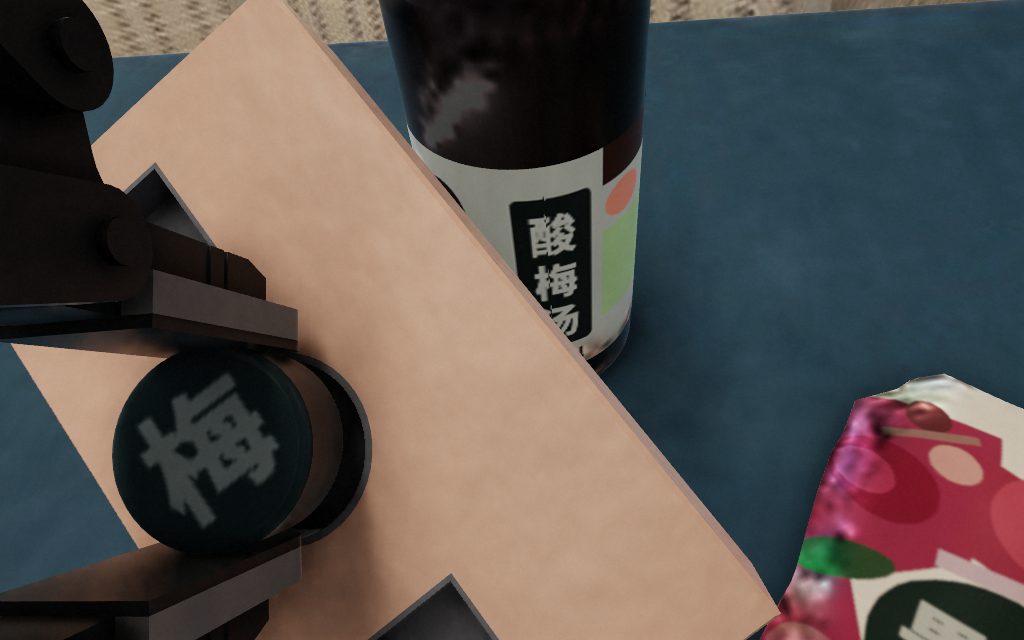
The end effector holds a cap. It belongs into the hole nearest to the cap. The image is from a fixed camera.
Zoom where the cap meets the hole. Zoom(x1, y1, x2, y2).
zoom(80, 270, 450, 640)
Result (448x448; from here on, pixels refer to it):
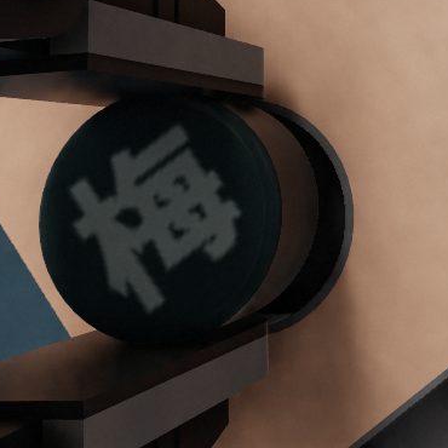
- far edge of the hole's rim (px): (146, 234)
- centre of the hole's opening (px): (243, 217)
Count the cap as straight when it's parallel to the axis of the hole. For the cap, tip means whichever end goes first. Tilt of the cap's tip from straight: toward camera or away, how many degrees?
Away, 6°
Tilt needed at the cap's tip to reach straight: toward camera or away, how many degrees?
Toward, 6°
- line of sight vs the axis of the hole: 30°
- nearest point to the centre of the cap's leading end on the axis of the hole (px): (222, 221)
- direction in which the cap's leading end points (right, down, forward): [0.08, 0.12, 0.99]
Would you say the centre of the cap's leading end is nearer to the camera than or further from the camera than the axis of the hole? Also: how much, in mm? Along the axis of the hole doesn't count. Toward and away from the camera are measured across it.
further, 1.3 mm
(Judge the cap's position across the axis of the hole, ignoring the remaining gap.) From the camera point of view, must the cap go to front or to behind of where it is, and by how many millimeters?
To front, 1.3 mm
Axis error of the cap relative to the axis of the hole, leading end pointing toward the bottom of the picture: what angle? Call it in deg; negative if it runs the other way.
+1
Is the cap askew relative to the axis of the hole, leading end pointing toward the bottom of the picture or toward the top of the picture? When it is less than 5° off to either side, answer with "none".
none
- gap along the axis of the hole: 5.4 mm
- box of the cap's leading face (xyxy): [106, 98, 319, 323]
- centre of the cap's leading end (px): (211, 209)
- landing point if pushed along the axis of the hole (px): (232, 205)
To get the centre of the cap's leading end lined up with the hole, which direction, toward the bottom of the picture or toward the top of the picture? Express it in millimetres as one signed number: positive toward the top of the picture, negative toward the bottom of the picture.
-1.8
